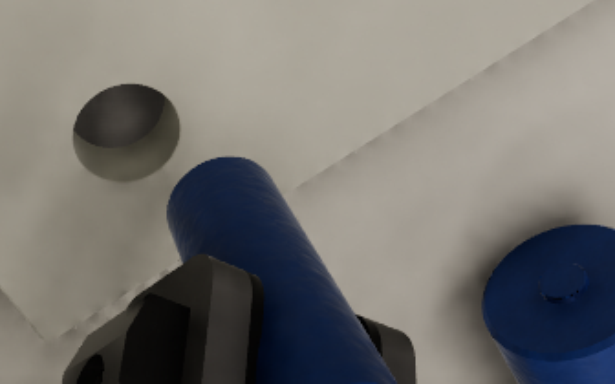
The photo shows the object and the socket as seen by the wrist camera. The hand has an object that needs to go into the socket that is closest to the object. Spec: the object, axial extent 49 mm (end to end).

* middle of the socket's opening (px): (127, 134)
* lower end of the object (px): (221, 205)
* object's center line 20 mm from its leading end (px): (262, 287)
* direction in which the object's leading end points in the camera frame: [-0.26, -0.34, 0.91]
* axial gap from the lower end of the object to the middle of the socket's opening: 24.0 mm
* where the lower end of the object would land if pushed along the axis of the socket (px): (185, 132)
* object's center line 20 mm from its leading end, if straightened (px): (260, 285)
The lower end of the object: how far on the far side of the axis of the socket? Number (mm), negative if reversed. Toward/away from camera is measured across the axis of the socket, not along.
+3.8
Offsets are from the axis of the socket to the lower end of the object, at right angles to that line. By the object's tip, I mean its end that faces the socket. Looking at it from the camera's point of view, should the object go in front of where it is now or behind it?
front
